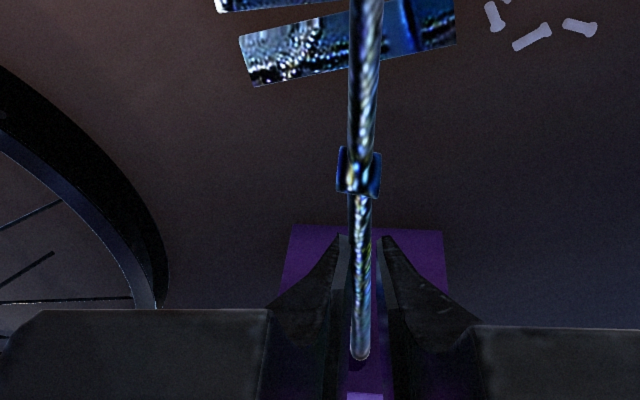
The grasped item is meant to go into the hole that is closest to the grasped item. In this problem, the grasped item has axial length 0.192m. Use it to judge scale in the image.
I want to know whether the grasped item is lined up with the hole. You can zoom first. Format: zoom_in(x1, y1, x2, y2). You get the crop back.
zoom_in(310, 290, 410, 390)
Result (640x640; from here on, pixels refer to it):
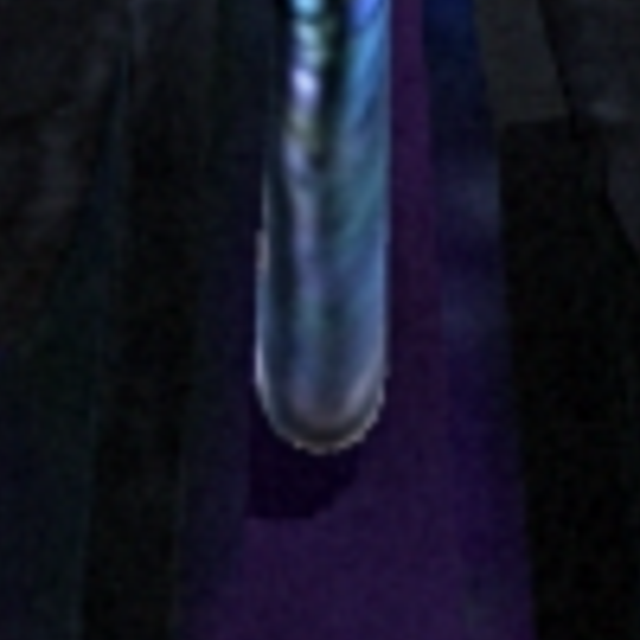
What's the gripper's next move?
Move the grasped item 2.7 mm to the left and 1.6 mm toward the viewer. Then push it straight in.
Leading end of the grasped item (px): [320, 382]
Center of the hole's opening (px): [276, 426]
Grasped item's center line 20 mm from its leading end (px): [328, 210]
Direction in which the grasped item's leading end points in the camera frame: [0.04, 0.71, 0.70]
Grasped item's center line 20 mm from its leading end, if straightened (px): [323, 208]
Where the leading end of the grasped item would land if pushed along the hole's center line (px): [320, 404]
